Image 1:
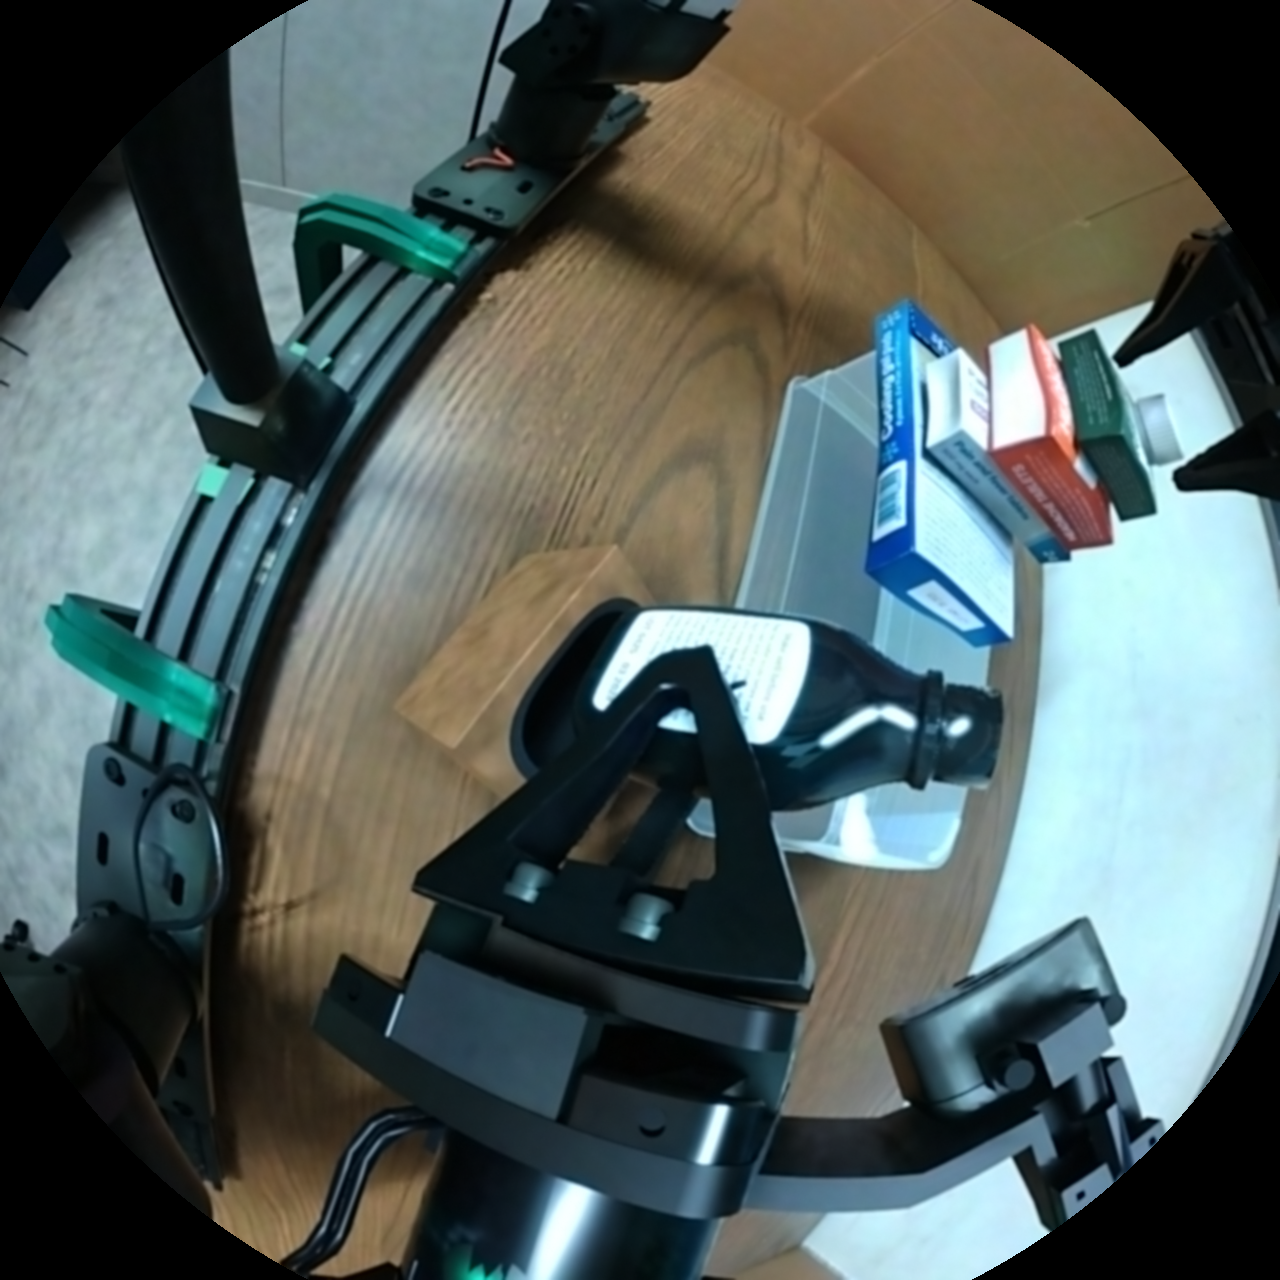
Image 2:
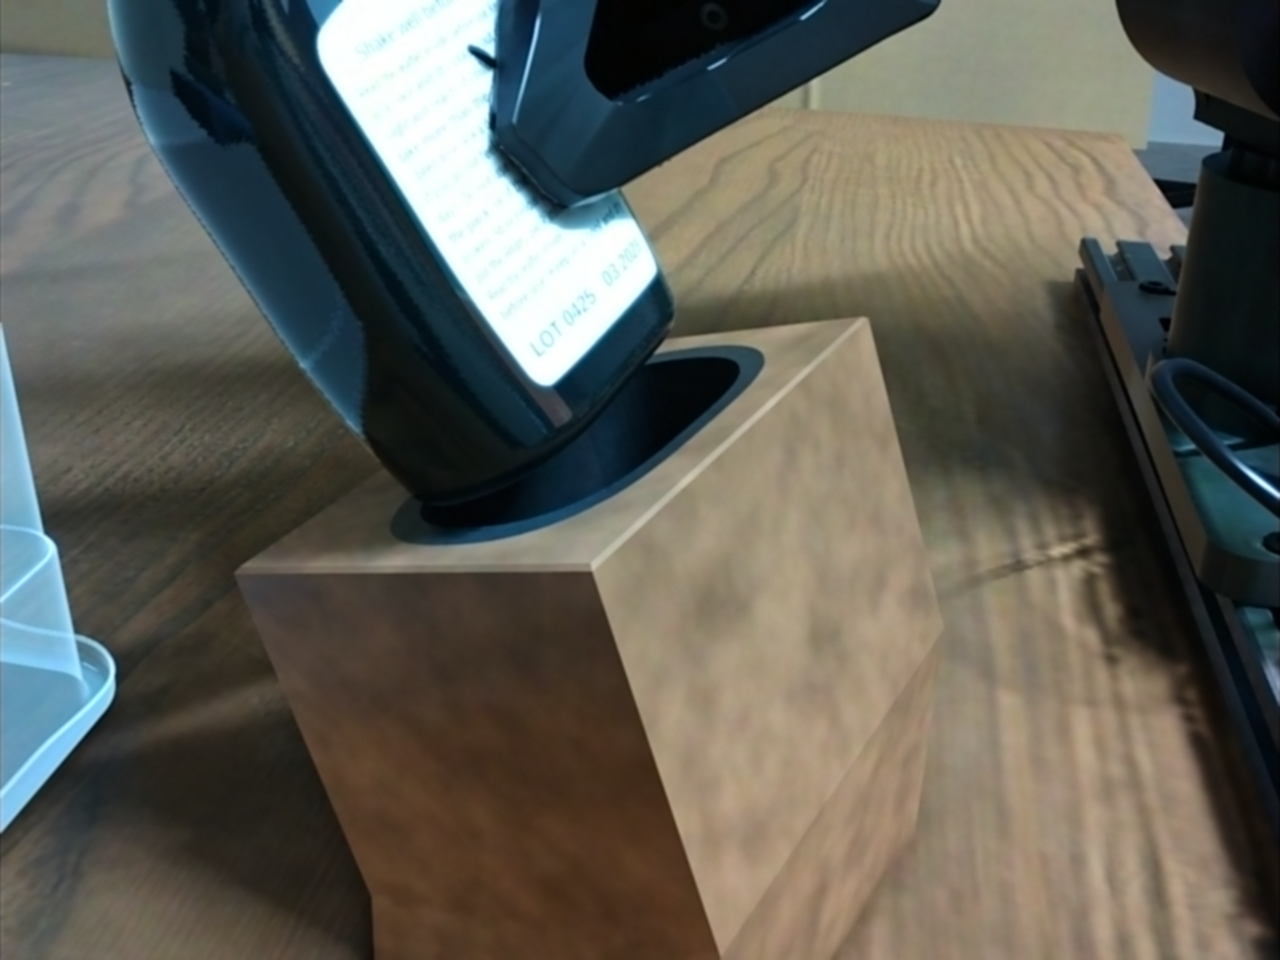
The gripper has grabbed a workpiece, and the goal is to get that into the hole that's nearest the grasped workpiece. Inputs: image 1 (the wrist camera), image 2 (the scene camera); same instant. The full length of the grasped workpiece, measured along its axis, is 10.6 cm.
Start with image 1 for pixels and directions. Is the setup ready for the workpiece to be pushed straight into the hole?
Not yet. Tilt the workpiece's back end 15° closer to the camera, pivoting on its leading end. Shift the workpiece 5 mm down in the image and 2 mm closer to the camera. Then guide it straight in.
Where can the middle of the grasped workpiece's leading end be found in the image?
(614, 681)
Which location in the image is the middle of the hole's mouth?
(593, 694)
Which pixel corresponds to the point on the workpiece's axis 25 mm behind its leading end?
(688, 694)
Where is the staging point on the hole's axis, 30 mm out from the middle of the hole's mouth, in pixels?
(664, 711)
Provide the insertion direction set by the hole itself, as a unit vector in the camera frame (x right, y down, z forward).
[-0.70, -0.07, 0.72]
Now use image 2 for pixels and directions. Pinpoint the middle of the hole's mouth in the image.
(586, 434)
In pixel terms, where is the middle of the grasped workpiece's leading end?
(558, 409)
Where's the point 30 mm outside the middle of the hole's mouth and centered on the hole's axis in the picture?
(521, 231)
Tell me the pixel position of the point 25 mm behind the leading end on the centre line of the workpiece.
(457, 255)
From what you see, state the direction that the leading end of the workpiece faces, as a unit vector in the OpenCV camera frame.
[0.52, 0.80, 0.32]
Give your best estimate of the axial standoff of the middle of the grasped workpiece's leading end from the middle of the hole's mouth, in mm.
6
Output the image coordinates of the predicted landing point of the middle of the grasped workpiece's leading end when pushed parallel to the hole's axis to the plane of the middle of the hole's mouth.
(572, 450)
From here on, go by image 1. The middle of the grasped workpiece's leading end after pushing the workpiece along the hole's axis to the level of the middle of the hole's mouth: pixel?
(601, 678)
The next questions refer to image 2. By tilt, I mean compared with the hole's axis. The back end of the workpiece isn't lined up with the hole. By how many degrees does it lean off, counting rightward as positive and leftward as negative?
-15°
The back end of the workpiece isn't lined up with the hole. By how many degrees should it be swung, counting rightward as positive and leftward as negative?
+15°
